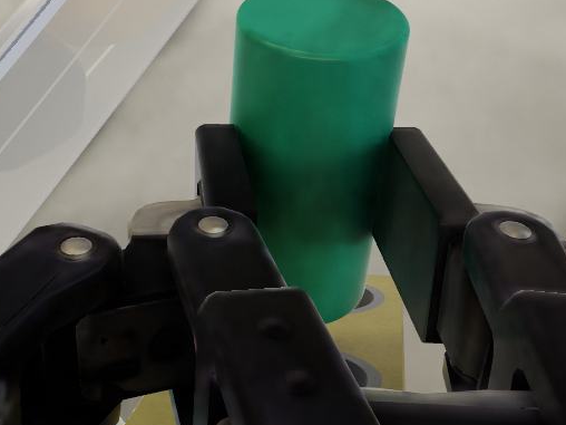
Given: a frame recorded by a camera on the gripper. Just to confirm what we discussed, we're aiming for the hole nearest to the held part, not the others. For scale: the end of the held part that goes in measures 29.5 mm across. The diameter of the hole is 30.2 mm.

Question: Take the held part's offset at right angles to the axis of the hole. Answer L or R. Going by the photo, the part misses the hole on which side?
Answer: R
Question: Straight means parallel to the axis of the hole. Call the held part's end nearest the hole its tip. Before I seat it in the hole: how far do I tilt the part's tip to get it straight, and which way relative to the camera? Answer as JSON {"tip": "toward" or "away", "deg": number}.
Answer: {"tip": "toward", "deg": 27}
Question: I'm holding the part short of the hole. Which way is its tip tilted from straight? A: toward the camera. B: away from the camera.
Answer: B
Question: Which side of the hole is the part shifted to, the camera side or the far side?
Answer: The far side, 5.3 mm.
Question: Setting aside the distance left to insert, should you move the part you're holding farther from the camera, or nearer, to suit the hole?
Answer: Nearer
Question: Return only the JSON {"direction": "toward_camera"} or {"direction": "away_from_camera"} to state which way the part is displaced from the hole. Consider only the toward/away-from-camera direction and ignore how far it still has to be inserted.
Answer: {"direction": "away_from_camera"}
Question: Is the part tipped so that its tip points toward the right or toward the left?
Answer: Its tip points toward the left.
